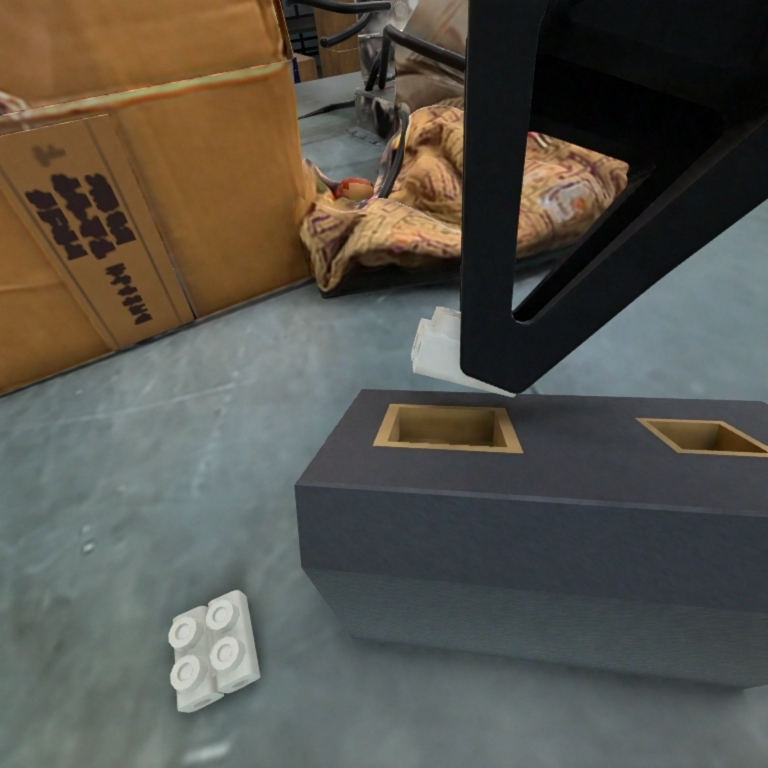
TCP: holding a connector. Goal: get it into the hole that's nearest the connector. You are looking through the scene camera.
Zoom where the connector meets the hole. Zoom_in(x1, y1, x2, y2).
zoom_in(380, 320, 580, 520)
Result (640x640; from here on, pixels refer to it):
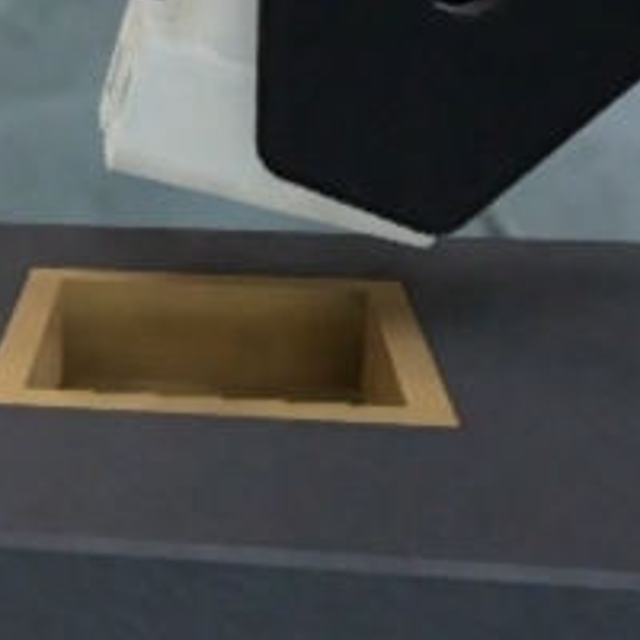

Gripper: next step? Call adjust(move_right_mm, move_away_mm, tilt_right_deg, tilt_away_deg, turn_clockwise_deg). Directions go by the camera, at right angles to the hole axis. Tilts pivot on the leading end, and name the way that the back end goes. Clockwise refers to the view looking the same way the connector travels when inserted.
adjust(-2.3, -10.1, -15, -1, 7)

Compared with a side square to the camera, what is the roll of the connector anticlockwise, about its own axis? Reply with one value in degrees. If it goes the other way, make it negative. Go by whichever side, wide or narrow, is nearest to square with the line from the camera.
13
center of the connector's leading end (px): (248, 175)
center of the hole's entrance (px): (211, 335)
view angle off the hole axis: 68°
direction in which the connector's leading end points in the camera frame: [-0.24, 0.92, 0.30]
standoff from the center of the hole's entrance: 9.5 mm
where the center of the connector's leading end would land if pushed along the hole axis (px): (244, 289)
